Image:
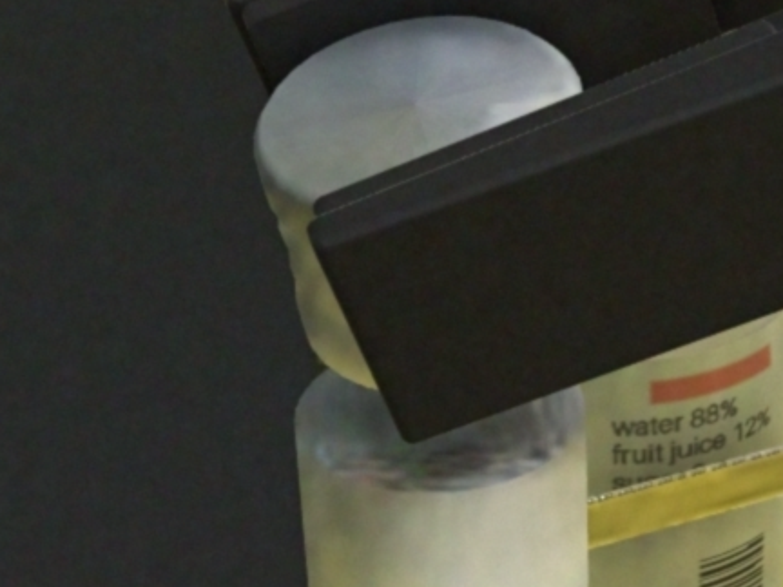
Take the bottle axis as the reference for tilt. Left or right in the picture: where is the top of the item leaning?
Left
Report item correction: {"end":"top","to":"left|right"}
{"end":"top","to":"right"}
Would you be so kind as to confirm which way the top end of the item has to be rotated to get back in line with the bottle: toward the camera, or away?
Away
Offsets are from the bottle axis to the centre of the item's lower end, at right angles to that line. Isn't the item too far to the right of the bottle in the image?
Yes
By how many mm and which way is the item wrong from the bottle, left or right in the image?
2.4 mm right
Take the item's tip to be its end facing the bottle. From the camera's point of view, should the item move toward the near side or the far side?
Toward the near side.
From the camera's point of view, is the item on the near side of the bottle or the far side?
The far side.
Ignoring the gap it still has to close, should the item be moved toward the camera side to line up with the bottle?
Yes
